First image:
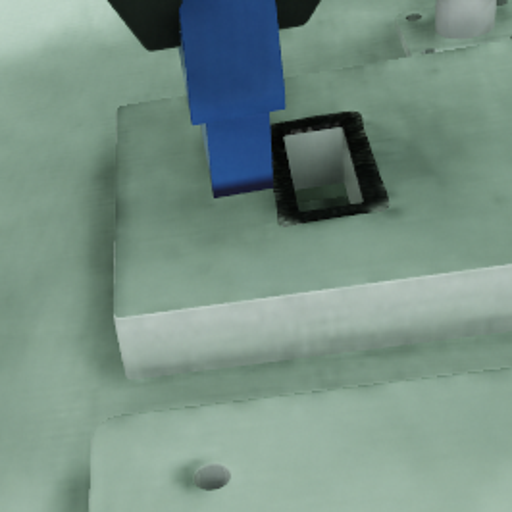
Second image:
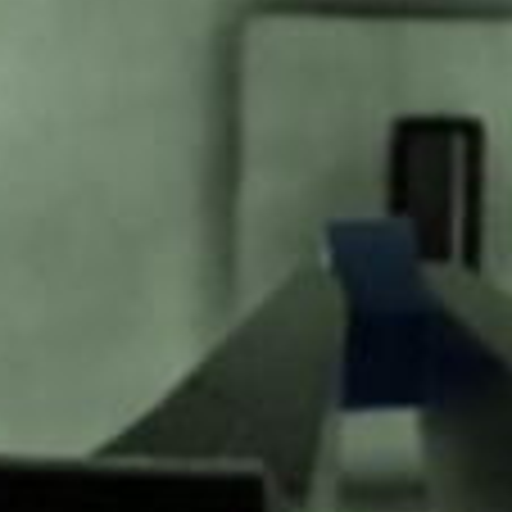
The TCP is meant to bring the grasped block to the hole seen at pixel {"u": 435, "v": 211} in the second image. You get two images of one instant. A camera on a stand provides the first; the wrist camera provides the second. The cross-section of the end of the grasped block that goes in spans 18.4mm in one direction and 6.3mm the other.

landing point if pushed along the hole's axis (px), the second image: (352, 277)
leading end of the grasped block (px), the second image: (358, 288)
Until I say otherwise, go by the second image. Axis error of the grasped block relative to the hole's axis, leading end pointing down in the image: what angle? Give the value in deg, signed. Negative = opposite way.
-6
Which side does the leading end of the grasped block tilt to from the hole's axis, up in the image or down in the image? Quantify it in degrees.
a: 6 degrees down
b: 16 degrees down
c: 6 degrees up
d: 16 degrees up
c
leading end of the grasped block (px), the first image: (232, 143)
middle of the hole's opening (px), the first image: (321, 164)
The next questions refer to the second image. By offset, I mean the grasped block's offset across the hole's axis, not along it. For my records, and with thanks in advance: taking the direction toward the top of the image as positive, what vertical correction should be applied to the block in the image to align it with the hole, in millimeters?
+8.3 mm
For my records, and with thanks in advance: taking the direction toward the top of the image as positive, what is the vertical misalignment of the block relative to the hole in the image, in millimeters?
-8.3 mm
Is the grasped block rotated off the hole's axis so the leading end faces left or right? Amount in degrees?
left, 1 degree
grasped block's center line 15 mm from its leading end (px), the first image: (222, 17)
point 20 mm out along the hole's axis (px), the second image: (462, 226)
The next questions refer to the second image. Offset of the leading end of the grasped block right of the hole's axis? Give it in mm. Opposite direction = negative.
-10.4
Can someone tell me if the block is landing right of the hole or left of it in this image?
It's landing left of it.
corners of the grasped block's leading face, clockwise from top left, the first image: (195, 102), (250, 92), (273, 188), (213, 198)
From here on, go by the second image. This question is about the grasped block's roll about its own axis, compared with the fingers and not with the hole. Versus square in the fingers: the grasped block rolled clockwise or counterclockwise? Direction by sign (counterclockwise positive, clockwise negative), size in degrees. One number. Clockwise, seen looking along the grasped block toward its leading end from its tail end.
+1
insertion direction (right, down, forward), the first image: [0.20, 0.72, 0.66]
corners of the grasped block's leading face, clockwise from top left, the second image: (330, 213), (384, 211), (384, 361), (332, 363)
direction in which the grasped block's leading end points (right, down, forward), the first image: [0.19, 0.64, 0.74]
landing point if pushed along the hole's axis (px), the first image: (240, 215)
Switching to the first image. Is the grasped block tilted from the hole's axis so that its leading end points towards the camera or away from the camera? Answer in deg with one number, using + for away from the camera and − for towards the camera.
+6
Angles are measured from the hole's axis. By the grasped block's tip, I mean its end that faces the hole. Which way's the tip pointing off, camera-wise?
Away from the camera.
